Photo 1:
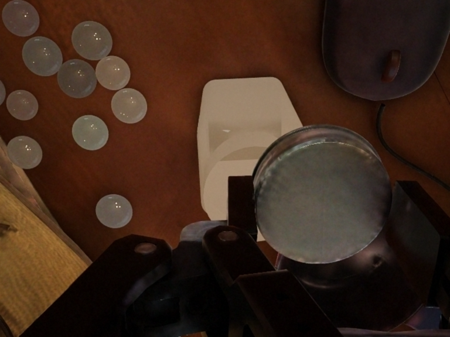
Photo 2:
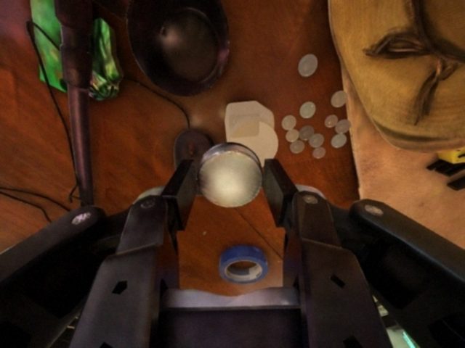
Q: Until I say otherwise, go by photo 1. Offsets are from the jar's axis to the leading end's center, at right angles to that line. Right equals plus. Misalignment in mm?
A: 20.7 mm
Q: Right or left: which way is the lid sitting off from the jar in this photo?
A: right
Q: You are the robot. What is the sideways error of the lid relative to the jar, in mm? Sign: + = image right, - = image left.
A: +20.7 mm
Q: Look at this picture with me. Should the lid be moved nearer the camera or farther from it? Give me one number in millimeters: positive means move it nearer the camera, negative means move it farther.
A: -5.6 mm
